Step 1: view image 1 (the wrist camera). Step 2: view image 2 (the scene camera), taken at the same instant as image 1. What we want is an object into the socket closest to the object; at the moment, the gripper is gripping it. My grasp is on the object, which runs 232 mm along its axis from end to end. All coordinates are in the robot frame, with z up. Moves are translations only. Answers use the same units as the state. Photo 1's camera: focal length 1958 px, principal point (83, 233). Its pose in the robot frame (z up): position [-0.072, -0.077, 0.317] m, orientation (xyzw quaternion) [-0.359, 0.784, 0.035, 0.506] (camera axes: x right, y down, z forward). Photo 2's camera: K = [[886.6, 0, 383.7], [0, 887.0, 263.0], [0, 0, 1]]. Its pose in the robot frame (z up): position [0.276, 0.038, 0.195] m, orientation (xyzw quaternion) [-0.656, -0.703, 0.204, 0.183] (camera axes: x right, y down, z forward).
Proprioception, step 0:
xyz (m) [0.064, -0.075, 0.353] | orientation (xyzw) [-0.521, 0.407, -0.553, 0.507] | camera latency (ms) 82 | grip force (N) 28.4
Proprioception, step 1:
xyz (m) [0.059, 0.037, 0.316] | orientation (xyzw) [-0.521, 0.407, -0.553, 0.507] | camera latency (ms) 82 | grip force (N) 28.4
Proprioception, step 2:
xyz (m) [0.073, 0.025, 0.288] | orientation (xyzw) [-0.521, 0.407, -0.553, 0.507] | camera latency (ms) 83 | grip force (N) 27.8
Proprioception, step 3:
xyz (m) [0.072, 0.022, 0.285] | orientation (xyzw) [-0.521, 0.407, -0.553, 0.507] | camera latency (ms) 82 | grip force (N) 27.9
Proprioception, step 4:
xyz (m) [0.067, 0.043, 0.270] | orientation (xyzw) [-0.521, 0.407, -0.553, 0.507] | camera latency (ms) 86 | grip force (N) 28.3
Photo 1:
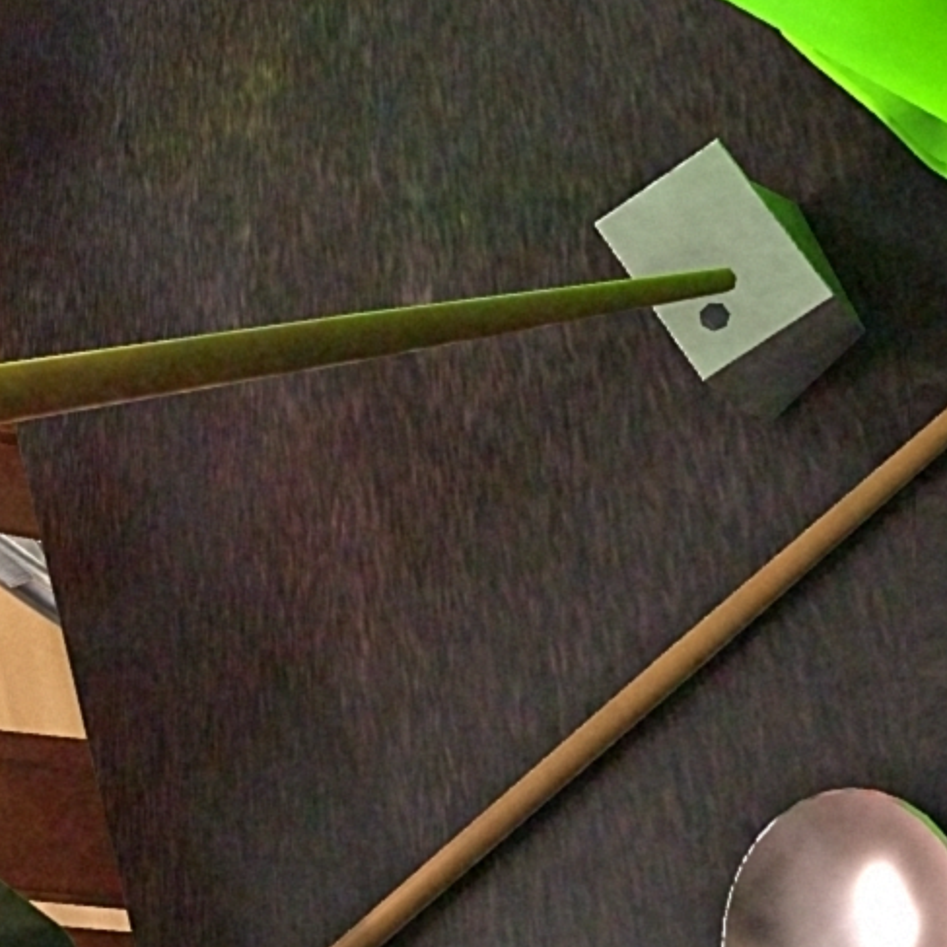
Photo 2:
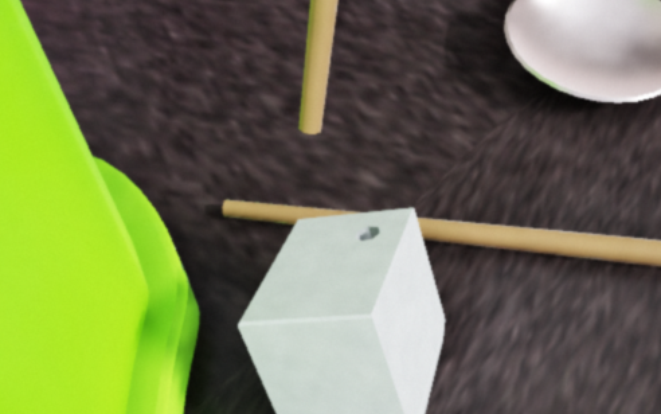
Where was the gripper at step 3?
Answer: [0.072, 0.022, 0.285]
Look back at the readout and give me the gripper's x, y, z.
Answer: [0.067, 0.043, 0.270]
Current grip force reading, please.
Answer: 28.3 N
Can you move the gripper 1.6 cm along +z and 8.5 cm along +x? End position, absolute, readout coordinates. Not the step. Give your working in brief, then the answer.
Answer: Now at [0.067, 0.043, 0.270]
Move by [0.085, 0.000, 0.016]
x: 0.067 + 0.085 = 0.152
y: 0.043 + 0.000 = 0.043
z: 0.270 + 0.016 = 0.286
=> [0.152, 0.043, 0.286]
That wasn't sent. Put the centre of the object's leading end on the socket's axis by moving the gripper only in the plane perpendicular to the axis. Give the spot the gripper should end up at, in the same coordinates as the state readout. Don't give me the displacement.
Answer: [0.070, 0.049, 0.273]
